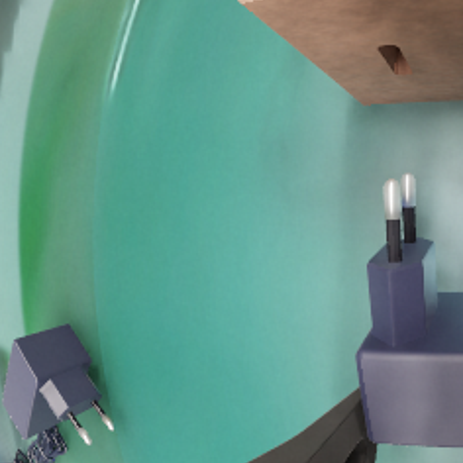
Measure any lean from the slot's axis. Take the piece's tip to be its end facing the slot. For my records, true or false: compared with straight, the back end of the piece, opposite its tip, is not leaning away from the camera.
False
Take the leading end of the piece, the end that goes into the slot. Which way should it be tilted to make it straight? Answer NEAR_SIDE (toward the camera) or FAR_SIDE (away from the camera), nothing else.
FAR_SIDE
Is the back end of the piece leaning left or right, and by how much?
Right, 2°
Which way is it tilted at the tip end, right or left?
left
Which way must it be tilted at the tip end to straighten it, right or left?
right
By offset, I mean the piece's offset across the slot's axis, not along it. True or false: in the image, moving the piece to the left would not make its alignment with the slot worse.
True
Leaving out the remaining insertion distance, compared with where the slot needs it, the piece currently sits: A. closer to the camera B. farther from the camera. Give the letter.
A
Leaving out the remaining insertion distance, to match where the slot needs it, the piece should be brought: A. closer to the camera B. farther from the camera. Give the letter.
B
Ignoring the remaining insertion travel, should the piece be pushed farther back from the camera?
Yes.
